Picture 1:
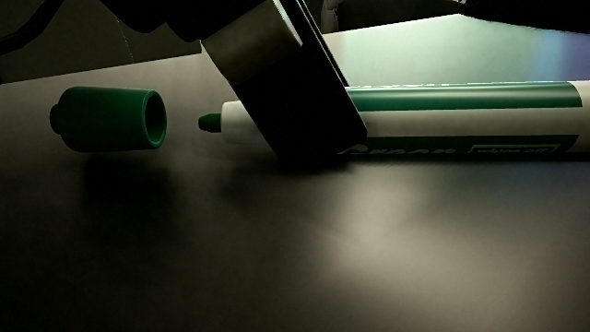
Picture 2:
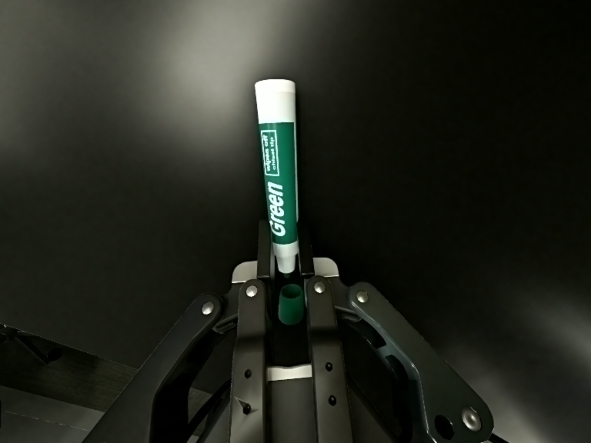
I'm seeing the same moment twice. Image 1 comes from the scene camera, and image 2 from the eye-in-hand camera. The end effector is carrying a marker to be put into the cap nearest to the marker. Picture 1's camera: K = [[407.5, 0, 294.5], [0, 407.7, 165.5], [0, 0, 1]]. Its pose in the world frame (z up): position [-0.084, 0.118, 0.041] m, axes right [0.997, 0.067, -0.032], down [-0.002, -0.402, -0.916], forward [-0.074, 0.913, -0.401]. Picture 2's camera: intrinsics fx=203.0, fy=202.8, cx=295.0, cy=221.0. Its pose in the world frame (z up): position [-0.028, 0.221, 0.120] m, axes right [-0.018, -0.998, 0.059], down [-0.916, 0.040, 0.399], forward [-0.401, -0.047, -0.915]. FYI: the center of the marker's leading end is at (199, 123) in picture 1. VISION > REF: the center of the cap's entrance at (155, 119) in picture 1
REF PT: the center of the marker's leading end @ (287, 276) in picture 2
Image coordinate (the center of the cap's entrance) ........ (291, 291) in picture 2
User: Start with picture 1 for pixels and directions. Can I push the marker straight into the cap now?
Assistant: Not yet. Shift the marker 1 mm toward the top of the picture and 3 mm to the near side. Then push it straight in.

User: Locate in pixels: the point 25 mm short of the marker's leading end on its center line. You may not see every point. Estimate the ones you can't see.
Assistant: (291, 121)

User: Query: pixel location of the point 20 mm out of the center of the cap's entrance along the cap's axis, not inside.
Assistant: (229, 118)

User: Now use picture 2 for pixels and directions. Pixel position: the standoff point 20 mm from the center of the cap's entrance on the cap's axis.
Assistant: (290, 267)

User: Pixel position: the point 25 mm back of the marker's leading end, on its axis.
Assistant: (285, 245)

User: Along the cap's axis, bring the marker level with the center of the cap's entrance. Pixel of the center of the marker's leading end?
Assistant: (287, 289)

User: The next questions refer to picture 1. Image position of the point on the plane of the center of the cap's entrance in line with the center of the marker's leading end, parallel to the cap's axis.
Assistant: (160, 123)
